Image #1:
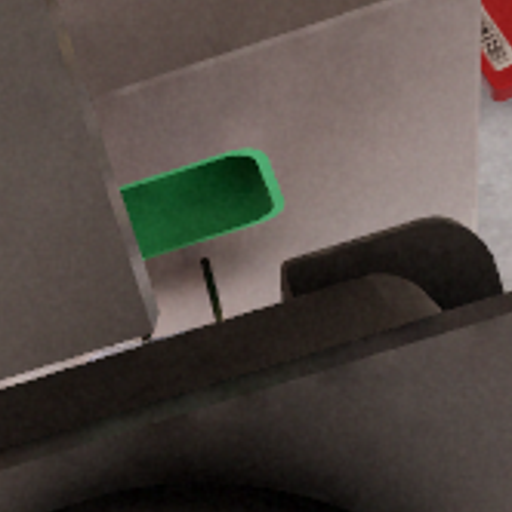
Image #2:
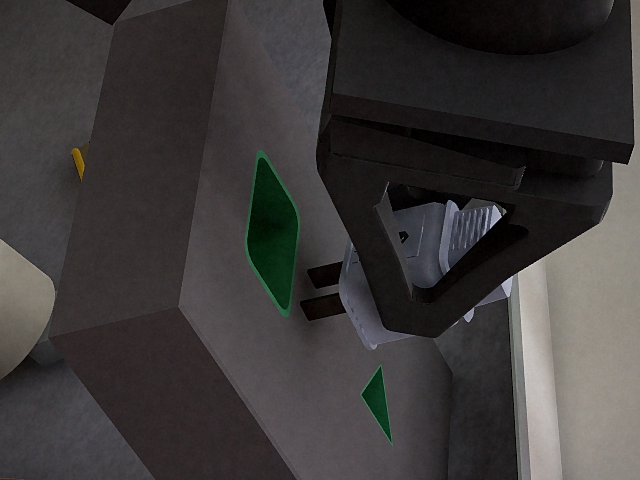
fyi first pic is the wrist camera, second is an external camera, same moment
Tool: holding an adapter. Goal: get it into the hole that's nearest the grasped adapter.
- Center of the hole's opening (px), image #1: x=158, y=218
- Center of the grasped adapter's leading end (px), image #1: x=170, y=272
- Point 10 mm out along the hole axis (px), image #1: x=171, y=273
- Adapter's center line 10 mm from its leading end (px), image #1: x=182, y=324
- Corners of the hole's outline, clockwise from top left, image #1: x=23, y=222, x=251, y=148, x=278, y=214, x=77, y=278
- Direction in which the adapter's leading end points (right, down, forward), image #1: [-0.23, -0.85, 0.47]
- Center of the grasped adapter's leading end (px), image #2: x=307, y=295
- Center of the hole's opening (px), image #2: x=273, y=233
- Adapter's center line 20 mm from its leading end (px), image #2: x=377, y=279
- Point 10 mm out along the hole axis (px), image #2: x=308, y=224
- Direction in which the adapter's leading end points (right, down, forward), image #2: [-0.91, 0.22, 0.35]
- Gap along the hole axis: 0.7 mm
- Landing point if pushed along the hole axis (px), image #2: x=305, y=295
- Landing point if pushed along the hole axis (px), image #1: x=169, y=269

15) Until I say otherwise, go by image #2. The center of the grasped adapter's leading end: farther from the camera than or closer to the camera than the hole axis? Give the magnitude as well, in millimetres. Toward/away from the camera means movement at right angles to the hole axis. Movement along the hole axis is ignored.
12.0 mm farther

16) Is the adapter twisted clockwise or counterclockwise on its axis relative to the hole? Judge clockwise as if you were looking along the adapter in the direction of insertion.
Clockwise

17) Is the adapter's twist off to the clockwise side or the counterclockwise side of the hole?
clockwise

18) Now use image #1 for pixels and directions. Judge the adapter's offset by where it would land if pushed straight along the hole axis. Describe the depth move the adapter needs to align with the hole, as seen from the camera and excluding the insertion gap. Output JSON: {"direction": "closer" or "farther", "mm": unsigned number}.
{"direction": "closer", "mm": 21.5}

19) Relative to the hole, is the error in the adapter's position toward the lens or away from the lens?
Away from the lens
